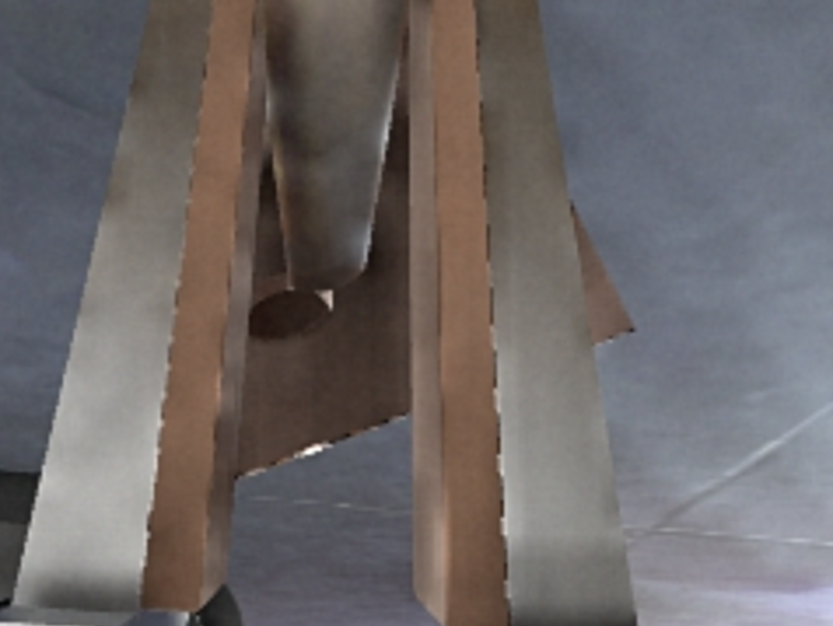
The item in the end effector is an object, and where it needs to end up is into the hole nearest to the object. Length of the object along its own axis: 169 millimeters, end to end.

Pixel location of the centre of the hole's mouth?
(284, 305)
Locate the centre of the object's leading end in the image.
(326, 275)
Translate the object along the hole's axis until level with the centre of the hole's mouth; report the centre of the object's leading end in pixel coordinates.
(326, 275)
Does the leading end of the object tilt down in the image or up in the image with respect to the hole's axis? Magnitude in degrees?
down, 11°
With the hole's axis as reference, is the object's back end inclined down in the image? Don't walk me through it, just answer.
no
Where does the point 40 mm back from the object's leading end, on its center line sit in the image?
(335, 107)
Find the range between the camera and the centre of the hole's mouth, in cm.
11.3 cm
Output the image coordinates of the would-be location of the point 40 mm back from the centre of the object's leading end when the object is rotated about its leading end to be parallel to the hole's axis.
(343, 182)
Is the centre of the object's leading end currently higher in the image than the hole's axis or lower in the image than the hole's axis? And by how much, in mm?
higher, 4.0 mm
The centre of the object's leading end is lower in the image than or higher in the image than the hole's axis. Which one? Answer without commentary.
higher
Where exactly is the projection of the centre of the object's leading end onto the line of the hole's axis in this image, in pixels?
(284, 305)
